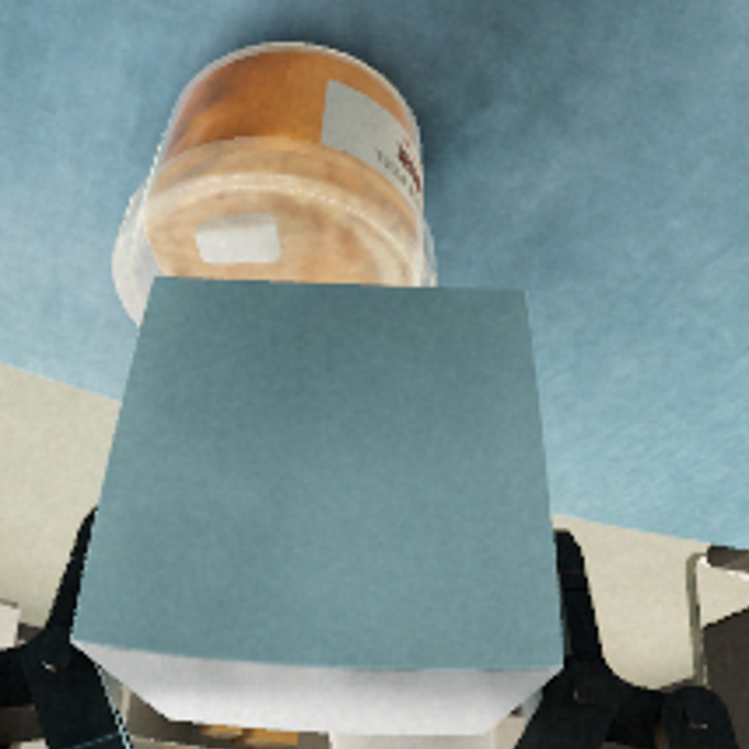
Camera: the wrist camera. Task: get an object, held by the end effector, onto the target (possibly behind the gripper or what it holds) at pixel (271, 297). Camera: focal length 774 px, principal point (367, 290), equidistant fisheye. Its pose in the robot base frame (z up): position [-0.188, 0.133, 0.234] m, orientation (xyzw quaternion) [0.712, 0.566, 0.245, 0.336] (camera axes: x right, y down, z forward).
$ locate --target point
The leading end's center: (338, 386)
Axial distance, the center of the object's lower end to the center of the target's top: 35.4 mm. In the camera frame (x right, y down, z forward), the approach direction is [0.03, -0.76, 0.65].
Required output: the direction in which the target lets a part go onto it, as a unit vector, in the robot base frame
[0.00, 0.00, -1.00]
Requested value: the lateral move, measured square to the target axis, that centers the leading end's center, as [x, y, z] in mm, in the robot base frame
[7.5, -22.4, 0.0]
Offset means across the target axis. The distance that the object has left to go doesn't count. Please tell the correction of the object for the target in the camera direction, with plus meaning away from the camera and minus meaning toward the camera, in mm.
+15.1 mm
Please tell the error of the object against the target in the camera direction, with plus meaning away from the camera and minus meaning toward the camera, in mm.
-15.1 mm
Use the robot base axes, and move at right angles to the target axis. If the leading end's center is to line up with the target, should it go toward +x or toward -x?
+x
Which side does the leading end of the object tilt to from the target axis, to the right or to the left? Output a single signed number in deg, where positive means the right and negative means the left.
-0.2
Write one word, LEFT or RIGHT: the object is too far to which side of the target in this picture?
RIGHT
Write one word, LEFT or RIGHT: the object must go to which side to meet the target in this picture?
LEFT
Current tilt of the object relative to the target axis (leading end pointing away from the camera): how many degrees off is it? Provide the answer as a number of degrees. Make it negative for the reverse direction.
-0.6
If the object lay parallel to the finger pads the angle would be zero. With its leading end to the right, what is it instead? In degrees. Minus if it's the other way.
-0.5
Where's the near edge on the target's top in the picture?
(278, 173)
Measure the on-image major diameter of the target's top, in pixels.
325
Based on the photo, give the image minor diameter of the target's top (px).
213
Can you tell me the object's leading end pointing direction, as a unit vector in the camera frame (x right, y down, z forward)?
[0.03, -0.76, 0.65]
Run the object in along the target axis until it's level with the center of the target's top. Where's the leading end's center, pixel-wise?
(346, 266)
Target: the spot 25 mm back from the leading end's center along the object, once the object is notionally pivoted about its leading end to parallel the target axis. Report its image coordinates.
(332, 488)
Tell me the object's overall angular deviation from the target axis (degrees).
0.6
